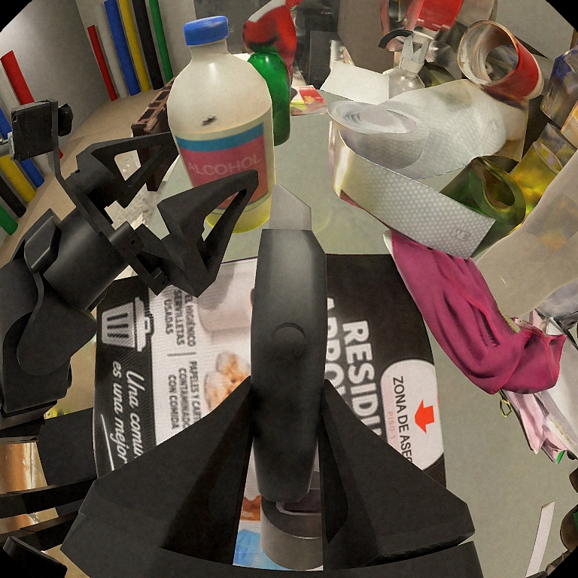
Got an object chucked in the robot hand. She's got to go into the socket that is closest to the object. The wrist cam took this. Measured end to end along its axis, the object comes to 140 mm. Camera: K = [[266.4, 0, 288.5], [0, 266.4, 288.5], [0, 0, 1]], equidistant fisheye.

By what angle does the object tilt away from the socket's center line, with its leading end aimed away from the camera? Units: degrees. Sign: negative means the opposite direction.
-0.4
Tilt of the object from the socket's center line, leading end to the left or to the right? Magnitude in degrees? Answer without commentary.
right, 1.3 degrees
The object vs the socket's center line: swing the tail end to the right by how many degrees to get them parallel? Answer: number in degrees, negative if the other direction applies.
1.3
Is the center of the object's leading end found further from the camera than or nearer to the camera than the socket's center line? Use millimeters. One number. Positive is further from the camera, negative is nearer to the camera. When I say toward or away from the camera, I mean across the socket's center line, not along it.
1.9
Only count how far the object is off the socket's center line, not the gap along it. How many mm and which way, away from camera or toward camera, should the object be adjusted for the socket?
1.9 mm toward the camera.
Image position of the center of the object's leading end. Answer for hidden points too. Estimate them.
(282, 495)
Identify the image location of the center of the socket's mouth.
(307, 500)
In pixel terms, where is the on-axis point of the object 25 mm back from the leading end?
(284, 463)
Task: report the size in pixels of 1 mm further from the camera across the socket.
1.5
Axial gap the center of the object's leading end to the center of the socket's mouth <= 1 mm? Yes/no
yes
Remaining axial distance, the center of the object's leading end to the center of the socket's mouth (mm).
0.4 mm
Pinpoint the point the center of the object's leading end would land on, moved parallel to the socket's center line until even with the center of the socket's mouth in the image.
(282, 495)
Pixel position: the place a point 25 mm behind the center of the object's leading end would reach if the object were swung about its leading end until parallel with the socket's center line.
(285, 463)
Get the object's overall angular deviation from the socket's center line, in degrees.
1.4 degrees
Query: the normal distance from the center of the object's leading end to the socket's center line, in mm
12.8 mm
